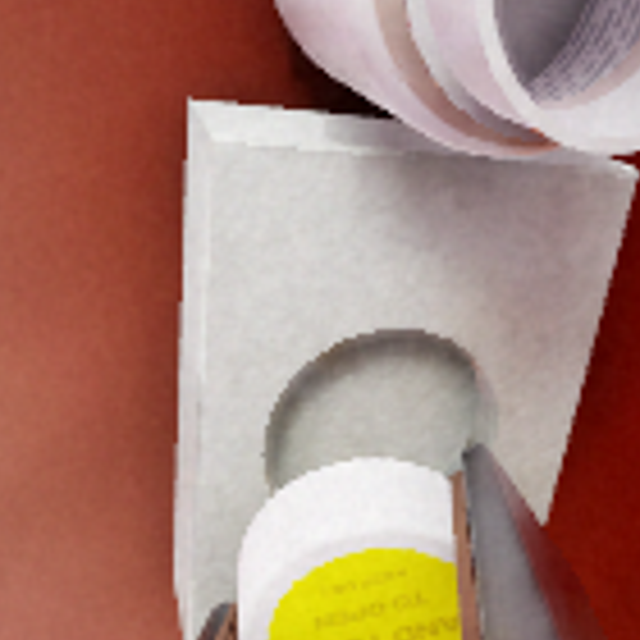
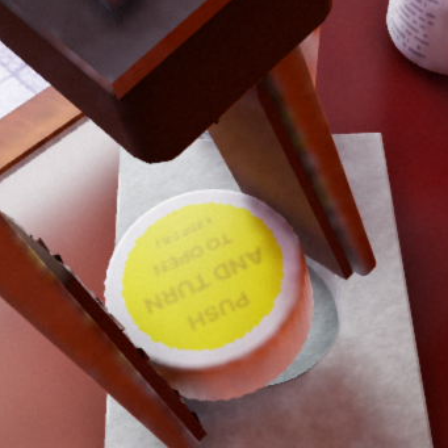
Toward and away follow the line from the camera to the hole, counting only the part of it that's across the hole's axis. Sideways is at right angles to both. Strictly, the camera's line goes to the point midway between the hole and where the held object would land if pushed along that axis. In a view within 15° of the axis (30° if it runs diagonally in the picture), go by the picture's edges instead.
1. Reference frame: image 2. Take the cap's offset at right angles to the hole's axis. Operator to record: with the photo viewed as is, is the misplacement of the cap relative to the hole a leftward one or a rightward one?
Leftward
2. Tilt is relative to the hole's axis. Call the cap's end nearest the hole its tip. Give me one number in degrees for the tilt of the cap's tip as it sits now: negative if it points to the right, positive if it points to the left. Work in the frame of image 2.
-9°
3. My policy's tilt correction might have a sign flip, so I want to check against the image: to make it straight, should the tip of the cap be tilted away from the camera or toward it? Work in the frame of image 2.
The tip should be tilted toward the camera.
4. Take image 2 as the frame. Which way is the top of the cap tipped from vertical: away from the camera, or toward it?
toward
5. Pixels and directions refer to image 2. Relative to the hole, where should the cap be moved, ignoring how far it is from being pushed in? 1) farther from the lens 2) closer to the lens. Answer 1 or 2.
1
